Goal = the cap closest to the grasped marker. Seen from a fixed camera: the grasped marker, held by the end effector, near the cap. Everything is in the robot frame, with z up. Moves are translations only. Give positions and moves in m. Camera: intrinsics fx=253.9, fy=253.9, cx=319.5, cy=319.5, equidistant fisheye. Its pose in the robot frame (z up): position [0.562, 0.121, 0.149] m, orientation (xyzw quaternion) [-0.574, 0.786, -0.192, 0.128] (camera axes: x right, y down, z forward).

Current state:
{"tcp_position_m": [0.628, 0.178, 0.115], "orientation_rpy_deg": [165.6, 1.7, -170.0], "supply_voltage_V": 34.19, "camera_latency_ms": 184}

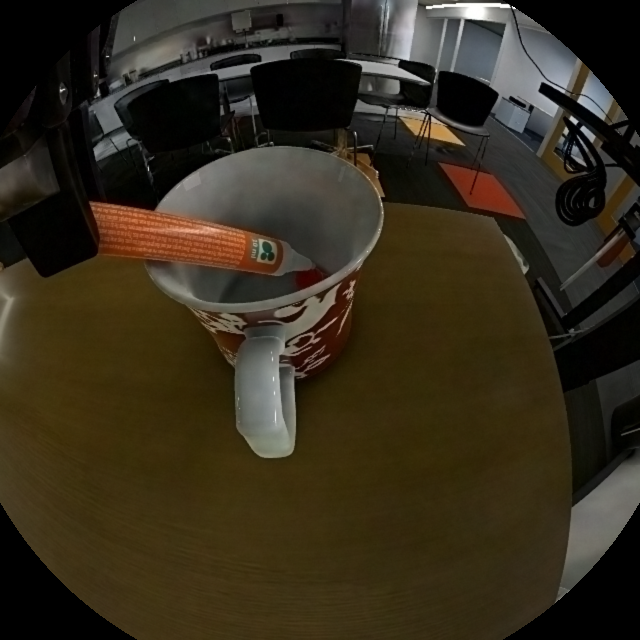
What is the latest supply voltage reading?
34.19 V
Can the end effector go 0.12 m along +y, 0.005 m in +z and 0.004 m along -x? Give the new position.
[0.624, 0.298, 0.120]
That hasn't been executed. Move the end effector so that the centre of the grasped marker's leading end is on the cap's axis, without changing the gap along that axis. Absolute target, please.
[0.627, 0.185, 0.109]
